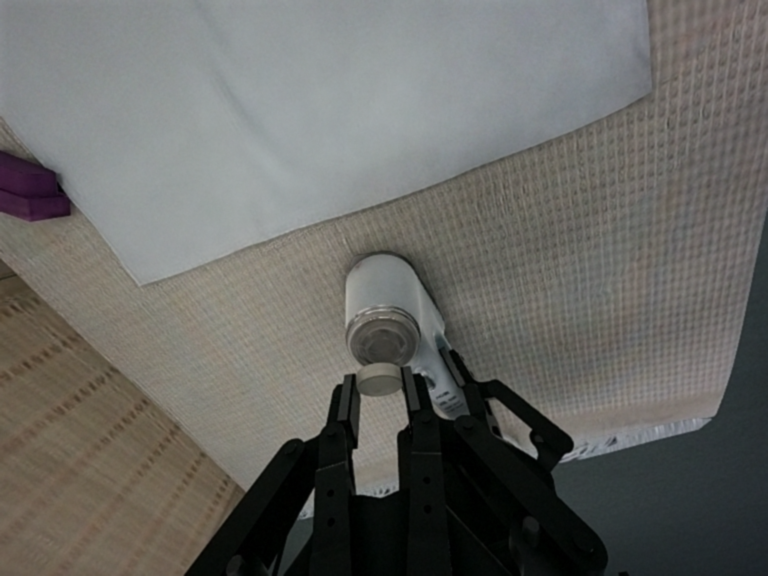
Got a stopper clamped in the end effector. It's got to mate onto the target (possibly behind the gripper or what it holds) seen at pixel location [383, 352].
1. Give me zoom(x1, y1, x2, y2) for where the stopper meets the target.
zoom(330, 310, 430, 410)
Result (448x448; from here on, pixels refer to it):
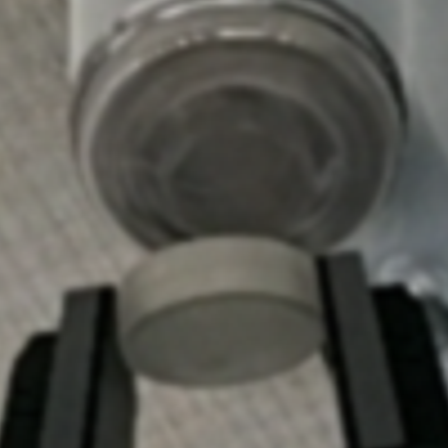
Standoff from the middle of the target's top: 12.6 mm
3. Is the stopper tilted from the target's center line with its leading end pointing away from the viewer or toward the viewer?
Toward
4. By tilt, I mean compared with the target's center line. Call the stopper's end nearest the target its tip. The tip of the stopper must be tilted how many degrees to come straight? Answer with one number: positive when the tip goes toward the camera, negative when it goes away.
-19°
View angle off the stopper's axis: 63 degrees
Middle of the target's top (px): (238,188)
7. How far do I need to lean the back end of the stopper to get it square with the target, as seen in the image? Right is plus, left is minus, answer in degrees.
-6°
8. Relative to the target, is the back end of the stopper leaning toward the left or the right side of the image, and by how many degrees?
Toward the right side, 6 degrees
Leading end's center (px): (219,290)
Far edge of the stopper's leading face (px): (216,337)
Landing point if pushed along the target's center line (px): (220,232)
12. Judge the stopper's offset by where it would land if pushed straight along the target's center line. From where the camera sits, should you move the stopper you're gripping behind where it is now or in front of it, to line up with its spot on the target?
In front
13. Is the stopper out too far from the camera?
Yes
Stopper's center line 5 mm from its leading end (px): (222,322)
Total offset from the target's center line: 9.0 mm
